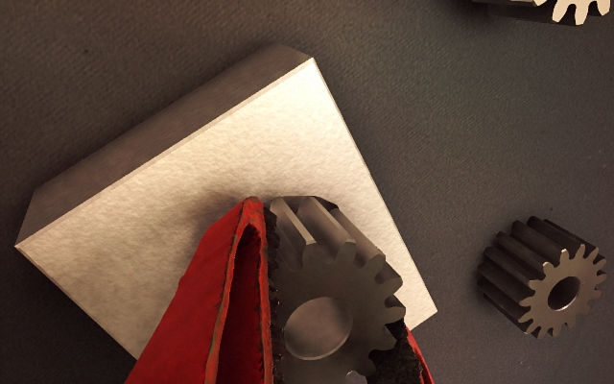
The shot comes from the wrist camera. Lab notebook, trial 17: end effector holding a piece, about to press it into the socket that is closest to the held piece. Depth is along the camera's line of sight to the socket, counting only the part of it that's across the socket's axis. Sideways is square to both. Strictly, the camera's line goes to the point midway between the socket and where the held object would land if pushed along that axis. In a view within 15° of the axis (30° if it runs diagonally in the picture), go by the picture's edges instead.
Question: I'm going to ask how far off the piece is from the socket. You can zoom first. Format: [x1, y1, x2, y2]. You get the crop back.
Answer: [190, 94, 480, 384]
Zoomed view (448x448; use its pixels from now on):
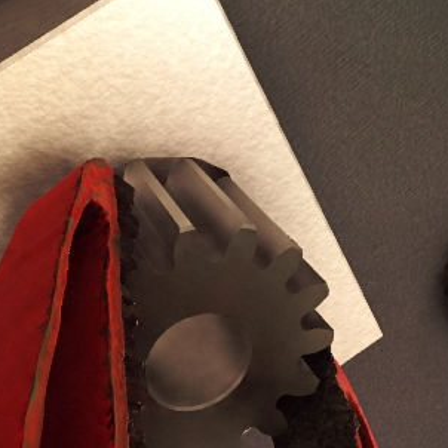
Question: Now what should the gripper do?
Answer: Tilt the piece's back end 3° away from the camera, pivoting on its leading end. Shift the piece 0.0030 m away from the camera. Then slide it straight in.
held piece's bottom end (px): (147, 273)
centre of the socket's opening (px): (152, 276)
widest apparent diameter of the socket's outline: 264 px
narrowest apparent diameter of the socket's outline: 210 px
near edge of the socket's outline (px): (94, 176)
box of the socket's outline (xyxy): [21, 157, 269, 383]
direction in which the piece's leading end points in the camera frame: [-0.32, -0.34, 0.88]
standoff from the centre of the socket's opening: 0.0025 m
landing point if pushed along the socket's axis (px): (142, 266)
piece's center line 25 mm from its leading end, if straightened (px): (201, 368)
